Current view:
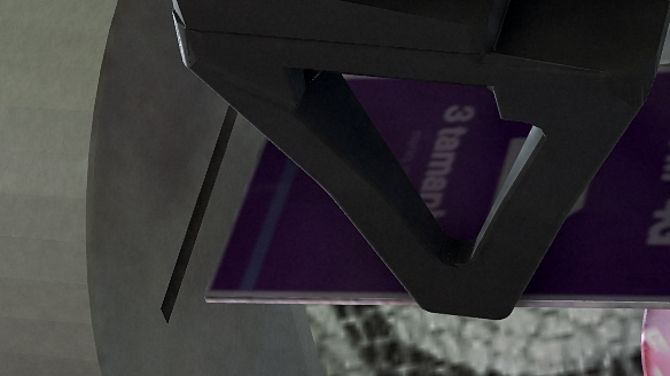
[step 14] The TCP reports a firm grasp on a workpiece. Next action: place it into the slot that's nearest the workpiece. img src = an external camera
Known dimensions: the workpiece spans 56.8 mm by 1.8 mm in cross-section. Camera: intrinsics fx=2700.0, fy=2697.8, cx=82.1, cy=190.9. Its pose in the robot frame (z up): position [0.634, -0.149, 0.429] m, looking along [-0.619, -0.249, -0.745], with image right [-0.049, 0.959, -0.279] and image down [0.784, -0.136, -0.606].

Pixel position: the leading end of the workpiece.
(248, 184)

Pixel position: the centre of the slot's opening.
(210, 178)

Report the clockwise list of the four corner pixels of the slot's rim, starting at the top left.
(250, 41), (256, 58), (167, 324), (160, 308)

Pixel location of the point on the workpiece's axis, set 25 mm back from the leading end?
(385, 184)

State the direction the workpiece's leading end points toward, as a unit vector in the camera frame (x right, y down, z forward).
[-0.91, 0.00, 0.41]

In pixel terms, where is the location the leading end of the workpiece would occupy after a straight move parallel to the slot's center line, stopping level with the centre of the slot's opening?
(205, 181)

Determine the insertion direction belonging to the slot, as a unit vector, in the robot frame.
[-0.25, -0.97, 0.00]

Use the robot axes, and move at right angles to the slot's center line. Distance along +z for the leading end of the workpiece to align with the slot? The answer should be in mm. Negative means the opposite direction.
-1.4

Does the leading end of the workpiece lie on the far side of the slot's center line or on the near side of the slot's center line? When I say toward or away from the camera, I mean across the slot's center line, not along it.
near side

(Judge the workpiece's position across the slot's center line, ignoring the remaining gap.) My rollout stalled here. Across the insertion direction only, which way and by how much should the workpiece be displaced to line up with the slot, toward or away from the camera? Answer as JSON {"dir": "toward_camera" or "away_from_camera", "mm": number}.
{"dir": "away_from_camera", "mm": 2.1}

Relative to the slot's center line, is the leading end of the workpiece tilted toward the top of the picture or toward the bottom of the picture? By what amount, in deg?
down, 3.8°

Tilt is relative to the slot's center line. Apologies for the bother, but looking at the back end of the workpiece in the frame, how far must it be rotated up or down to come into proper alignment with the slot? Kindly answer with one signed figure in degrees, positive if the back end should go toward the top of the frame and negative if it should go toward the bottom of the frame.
-3.8°

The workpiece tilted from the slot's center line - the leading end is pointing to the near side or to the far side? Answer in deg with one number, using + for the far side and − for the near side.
+1.0

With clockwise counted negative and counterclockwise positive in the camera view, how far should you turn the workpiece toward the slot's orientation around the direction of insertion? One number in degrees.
+9.5°

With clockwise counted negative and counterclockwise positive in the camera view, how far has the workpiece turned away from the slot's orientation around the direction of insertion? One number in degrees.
-9.5°
